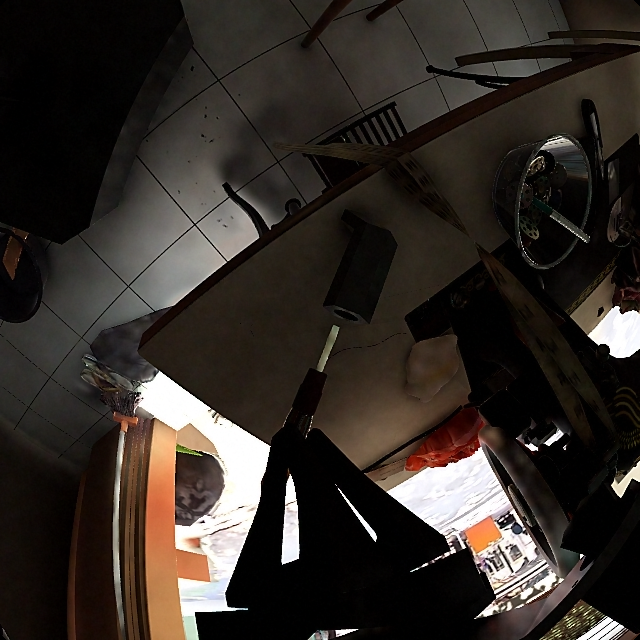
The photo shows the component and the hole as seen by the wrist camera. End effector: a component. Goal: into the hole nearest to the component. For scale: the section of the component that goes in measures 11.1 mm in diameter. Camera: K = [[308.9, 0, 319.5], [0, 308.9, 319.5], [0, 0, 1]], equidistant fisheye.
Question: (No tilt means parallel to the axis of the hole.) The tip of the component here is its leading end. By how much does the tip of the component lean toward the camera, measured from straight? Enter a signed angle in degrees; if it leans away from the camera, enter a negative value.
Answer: 4.1°
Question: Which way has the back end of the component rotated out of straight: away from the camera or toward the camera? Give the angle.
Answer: Away from the camera, 4.1°
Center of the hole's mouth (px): [345, 315]
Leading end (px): [336, 326]
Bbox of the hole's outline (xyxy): [333, 309, 358, 320]
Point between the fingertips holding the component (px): [295, 432]
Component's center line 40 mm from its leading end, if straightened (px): [303, 407]
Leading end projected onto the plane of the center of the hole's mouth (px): [341, 314]
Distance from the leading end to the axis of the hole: 3 mm
